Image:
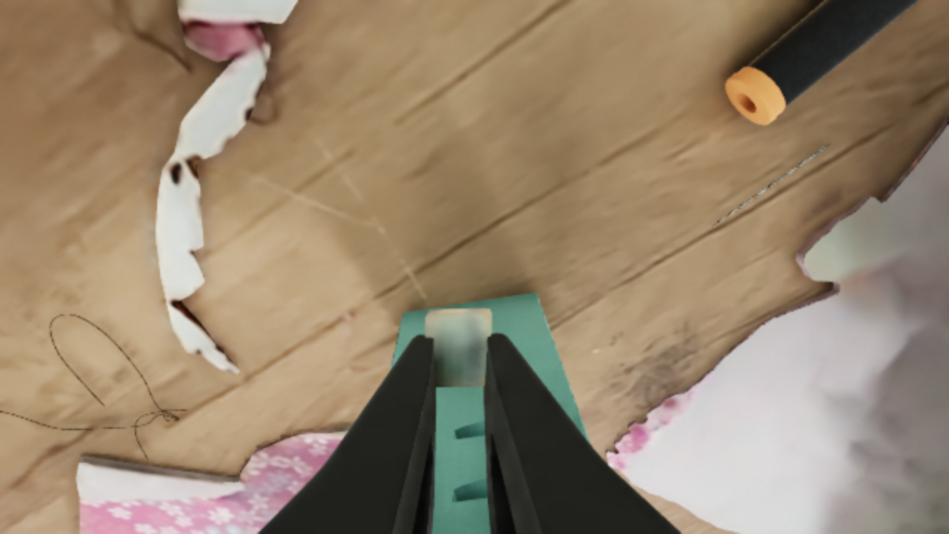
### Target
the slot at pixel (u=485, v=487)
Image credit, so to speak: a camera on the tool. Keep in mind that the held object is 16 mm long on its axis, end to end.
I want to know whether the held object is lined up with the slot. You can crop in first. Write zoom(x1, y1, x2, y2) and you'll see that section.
zoom(310, 124, 720, 534)
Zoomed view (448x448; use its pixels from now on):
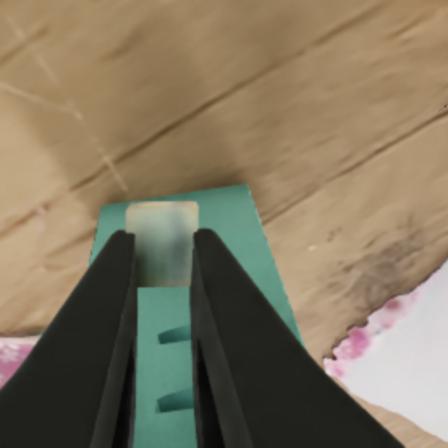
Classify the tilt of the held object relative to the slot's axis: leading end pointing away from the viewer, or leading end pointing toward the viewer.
Away
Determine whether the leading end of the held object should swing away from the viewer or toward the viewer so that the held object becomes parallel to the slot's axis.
Toward
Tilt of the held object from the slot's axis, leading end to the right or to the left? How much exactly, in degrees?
8 degrees left
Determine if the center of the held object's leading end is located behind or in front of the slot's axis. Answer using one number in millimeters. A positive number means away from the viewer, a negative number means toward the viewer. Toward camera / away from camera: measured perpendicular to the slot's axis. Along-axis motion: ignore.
-9.7
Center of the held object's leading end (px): (161, 284)
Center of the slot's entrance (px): (191, 397)
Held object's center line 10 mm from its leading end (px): (162, 235)
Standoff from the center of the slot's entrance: 35.4 mm
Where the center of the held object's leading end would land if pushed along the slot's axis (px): (194, 442)
